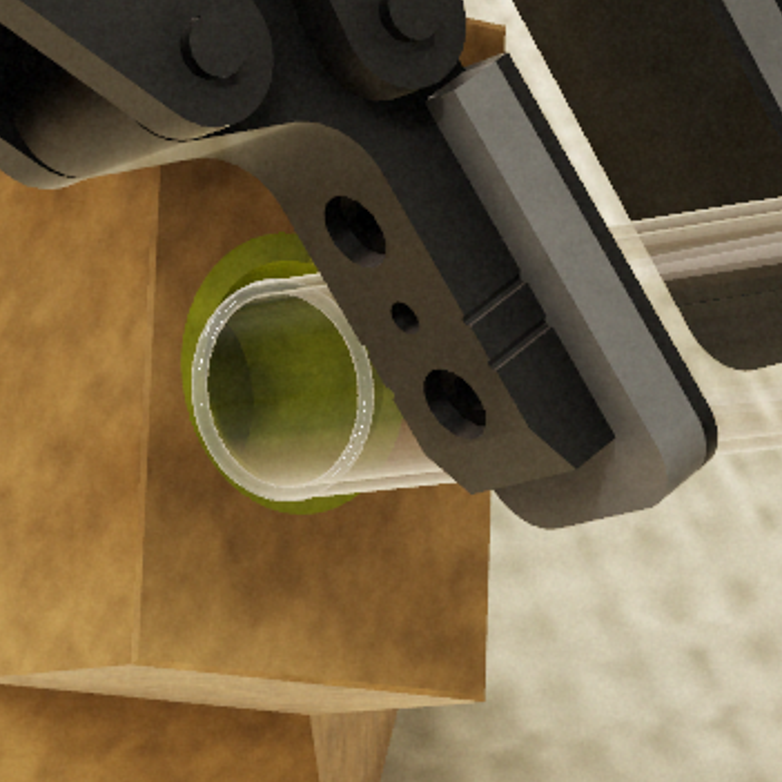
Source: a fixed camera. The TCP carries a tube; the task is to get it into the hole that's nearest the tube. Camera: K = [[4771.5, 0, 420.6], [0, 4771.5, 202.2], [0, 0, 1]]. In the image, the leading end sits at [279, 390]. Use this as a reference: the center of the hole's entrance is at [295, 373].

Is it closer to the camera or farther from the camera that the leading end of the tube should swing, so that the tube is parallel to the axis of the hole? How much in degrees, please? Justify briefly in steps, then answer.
If it were straight, the tube would be seen about 38° from end-on
It's seen about 37° from end-on
Its back end leans 38 - 37 = 1° closer to the camera, so its leading end points farther from the camera
Final answer: 1 degree closer
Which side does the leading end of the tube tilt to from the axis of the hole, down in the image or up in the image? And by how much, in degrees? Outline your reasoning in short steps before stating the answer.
Leading end at [279, 390]
50 mm back along its center line: [638, 341]
If it were straight, that would be at [643, 332]
The difference has a component of 8.5 px down in the image
At about 12.0 px/mm, that's 8.5 / 12.0 = 0.7 mm
Its back end leans asin(0.7 / 50) = 1° that way, so its leading end points up in the image
Final answer: 1 degree up
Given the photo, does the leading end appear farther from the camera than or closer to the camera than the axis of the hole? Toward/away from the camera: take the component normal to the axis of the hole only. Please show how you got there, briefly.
Leading end at [279, 390], hole at [295, 373]
Gap along the axis ≈ 8.2 mm
Pushed straight in, it lands at [225, 398]
Its miss has a component of 73.0 px closer to the camera
Scale that way ≈ 8.48 px/mm
Offset = 73.0 / 8.48 = 8.6 mm
Final answer: closer
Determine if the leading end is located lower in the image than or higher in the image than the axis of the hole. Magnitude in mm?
1.3 mm lower
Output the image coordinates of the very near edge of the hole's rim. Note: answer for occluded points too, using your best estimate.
[206, 387]
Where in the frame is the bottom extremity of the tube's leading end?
[296, 500]
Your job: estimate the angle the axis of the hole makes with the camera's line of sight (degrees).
38
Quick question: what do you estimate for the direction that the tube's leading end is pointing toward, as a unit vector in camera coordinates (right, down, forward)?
[-0.62, 0.11, 0.78]
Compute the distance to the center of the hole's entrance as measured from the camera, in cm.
44.9 cm
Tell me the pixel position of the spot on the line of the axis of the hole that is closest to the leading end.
[349, 364]
